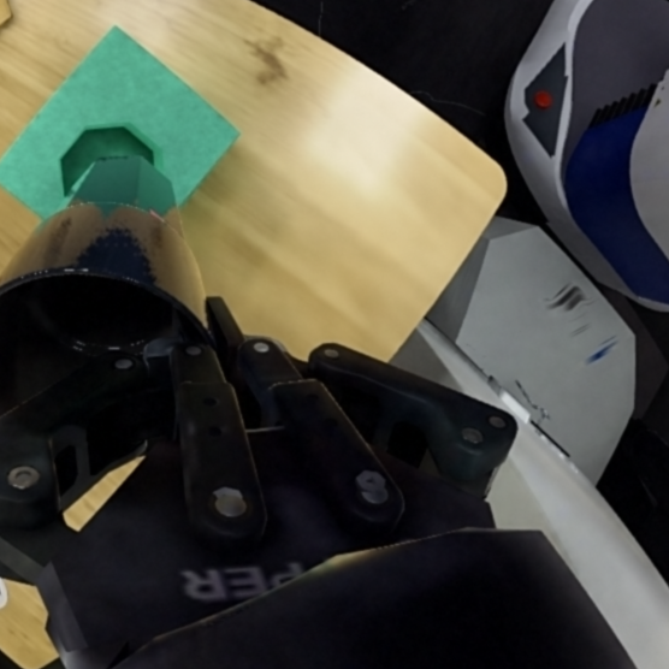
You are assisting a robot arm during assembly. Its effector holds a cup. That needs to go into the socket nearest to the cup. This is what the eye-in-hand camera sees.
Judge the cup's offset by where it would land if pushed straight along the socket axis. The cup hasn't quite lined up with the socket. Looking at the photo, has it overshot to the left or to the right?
It has overshot to the right.
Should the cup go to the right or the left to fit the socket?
It should go to the left.
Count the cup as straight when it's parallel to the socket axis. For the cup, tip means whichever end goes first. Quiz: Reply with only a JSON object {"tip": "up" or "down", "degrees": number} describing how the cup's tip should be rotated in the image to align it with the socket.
{"tip": "down", "degrees": 18}
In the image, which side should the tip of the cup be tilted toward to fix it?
Left
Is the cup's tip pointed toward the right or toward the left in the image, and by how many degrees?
Toward the right, 9°
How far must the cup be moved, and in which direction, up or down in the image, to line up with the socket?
13 mm up
